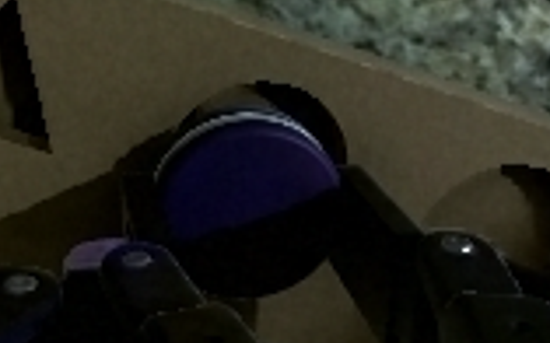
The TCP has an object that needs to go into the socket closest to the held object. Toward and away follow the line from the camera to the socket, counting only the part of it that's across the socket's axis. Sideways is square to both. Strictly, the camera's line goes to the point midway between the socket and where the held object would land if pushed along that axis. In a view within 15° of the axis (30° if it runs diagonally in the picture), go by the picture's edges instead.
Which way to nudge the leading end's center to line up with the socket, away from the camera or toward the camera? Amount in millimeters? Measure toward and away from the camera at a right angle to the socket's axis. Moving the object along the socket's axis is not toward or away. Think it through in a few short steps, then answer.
Leading end at [236, 190], socket at [255, 170]
Gap along the axis ≈ 0.6 mm
Pushed straight in, it lands at [235, 189]
Its miss has a component of 7.3 px away from the camera
Scale that way ≈ 4.09 px/mm
Offset = 7.3 / 4.09 = 1.8 mm
Answer: 1.8 mm toward
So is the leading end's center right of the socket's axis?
no
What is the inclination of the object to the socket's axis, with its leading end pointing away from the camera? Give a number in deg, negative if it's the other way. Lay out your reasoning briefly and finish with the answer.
Leading end at [236, 190]
10 mm back along its center line: [245, 209]
If it were straight, that would be at [245, 209]
The difference has a component of 0.1 px away from the camera
At about 4.28 px/mm, that's 0.1 / 4.28 = 0.0 mm
Its tail end leans asin(0.0 / 10) = 0° that way
Answer: 0
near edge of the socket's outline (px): [214, 94]
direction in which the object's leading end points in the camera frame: [-0.02, -0.34, 0.94]
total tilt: 0 degrees
